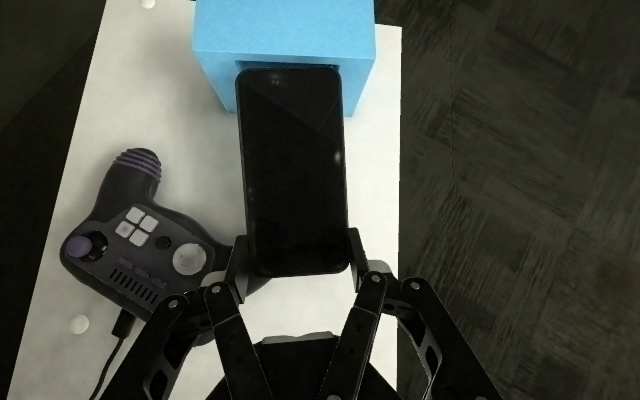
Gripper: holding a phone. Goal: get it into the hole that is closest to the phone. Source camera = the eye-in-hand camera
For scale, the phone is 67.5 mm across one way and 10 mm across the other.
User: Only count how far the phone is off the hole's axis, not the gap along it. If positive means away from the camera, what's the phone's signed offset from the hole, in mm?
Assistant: -12.0 mm

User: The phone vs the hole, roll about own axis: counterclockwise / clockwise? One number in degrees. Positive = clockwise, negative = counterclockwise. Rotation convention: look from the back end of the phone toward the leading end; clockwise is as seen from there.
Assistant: -2

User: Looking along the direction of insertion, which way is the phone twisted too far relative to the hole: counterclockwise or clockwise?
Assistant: counterclockwise

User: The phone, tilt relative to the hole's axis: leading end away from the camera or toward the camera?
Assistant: toward

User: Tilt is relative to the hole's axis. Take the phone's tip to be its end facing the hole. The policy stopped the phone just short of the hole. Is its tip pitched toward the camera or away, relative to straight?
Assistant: Its tip is pitched toward the camera.

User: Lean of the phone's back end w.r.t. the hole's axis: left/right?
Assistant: right
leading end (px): [288, 69]
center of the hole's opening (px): [288, 69]
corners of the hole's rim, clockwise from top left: [234, 60], [340, 64], [337, 77], [239, 73]
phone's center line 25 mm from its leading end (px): [290, 108]
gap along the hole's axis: 9.0 mm
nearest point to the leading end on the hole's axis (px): [288, 81]
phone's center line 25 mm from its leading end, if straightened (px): [287, 105]
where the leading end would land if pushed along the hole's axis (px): [288, 56]
